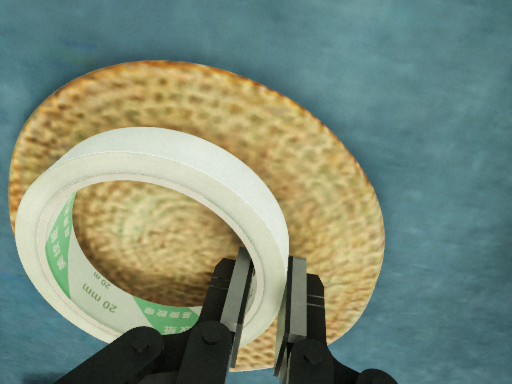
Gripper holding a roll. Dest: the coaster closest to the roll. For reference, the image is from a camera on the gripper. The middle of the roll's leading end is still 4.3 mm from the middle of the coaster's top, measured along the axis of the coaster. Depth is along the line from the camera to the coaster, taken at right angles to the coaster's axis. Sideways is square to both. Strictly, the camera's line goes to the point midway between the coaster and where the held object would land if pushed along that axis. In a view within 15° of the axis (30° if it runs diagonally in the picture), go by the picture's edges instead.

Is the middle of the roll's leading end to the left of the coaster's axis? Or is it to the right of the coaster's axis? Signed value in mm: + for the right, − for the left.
-10.6

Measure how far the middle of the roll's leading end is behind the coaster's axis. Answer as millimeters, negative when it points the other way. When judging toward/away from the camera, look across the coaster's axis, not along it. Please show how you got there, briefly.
Leading end at (165, 239), coaster at (186, 256)
Gap along the axis ≈ 4.3 mm
Pushed straight on, it lands at (169, 232)
Its miss has a component of 14.5 px toward the viewer
Scale that way ≈ 1.78 px/mm
Offset = 14.5 / 1.78 = 8.1 mm
Final answer: -8.1
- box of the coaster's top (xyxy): [7, 64, 381, 372]
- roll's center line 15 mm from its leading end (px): (153, 264)
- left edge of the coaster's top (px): (1, 175)
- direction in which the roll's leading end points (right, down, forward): [0.12, -0.52, 0.84]
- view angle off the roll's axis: 43°
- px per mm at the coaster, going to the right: 2.4
